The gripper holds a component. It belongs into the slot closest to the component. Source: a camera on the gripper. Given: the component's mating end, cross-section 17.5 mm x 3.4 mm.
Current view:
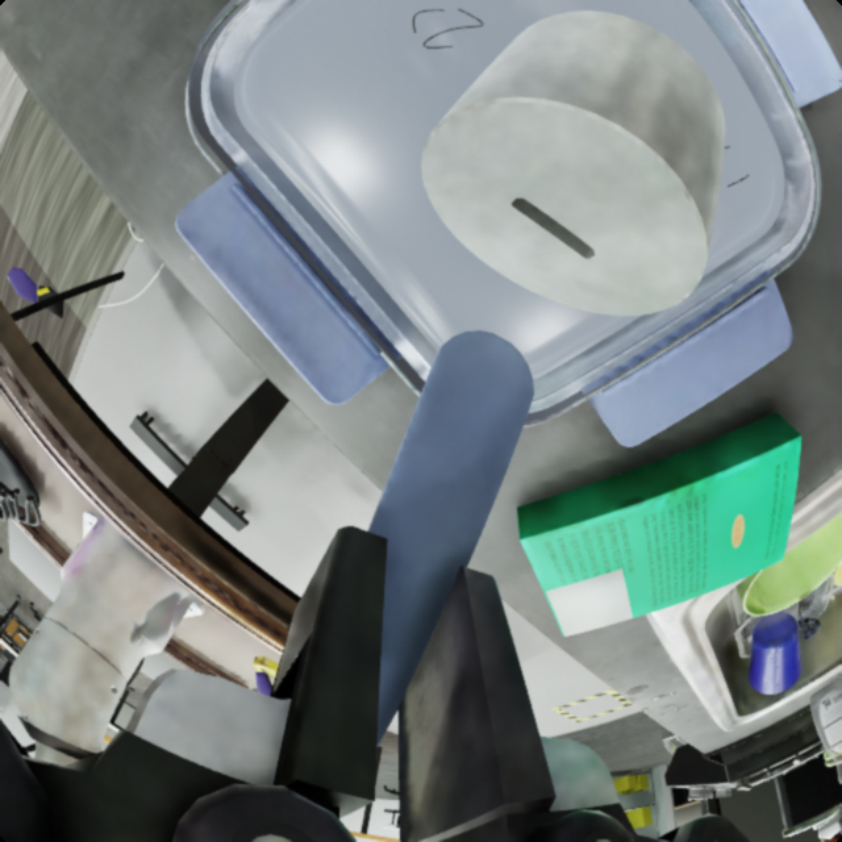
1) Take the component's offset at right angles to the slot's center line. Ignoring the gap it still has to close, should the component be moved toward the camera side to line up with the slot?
Yes
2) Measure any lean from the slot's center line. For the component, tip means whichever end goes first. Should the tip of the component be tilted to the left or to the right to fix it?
The tip should be tilted to the right.
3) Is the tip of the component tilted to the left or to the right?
The tip is tilted to the left.
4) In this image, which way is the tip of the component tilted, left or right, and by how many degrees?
Left, 6 degrees
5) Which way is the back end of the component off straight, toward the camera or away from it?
Toward the camera, by 9°.
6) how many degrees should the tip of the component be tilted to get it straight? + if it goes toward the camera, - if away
+9°
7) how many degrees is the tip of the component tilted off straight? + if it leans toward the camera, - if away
-9°
